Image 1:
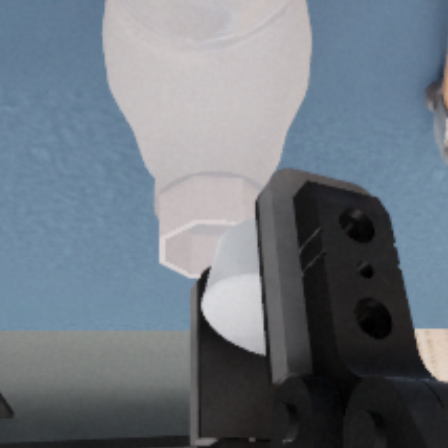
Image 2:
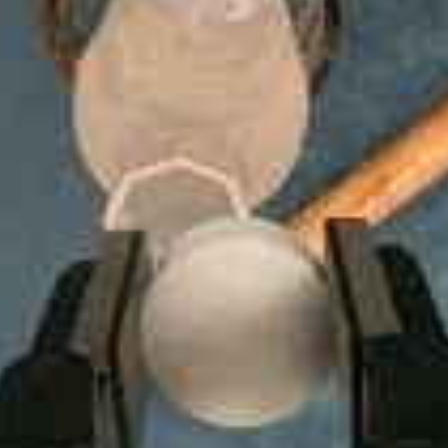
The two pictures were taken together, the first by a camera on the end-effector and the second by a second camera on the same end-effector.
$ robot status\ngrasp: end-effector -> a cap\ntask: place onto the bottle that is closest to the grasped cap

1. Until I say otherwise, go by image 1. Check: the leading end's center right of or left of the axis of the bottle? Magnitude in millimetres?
right, 15 mm

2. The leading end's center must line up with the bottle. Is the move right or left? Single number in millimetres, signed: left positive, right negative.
15

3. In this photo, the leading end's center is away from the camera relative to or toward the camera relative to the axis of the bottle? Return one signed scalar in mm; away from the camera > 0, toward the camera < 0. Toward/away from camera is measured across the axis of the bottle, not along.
-3

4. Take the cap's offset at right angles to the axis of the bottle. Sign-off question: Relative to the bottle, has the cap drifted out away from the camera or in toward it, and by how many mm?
In toward the camera, 3 mm

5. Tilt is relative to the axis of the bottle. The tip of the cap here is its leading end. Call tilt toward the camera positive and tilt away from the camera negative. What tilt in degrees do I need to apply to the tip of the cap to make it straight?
+6°

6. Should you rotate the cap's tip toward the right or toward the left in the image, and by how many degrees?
Toward the left, 14°

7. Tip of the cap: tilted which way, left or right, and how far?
14° to the right
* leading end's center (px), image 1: [290, 265]
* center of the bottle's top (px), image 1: [215, 251]
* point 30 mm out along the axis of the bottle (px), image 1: [219, 389]
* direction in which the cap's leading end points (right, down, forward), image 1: [0.14, -0.80, 0.58]
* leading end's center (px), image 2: [239, 306]
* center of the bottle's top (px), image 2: [177, 225]
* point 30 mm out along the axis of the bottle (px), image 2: [167, 324]
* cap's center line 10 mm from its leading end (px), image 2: [238, 325]
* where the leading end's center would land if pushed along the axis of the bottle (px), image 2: [239, 286]
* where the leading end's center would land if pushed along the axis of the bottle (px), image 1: [287, 238]
